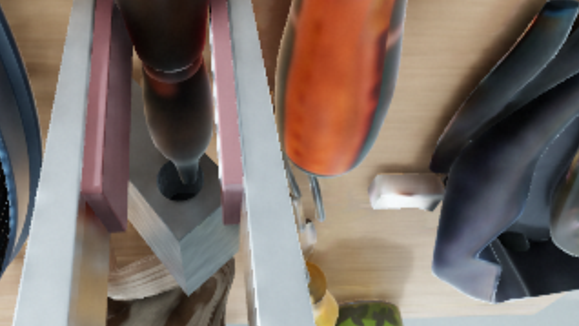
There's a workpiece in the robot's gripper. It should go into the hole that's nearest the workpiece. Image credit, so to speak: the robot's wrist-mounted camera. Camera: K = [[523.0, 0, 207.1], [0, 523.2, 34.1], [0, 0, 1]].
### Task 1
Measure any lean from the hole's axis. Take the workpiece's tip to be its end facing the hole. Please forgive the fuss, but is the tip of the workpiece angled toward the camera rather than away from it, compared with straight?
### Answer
No

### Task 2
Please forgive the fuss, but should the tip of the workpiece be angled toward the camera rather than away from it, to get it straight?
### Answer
Yes

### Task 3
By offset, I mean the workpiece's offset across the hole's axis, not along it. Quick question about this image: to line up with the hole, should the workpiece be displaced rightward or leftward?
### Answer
It should be displaced leftward.
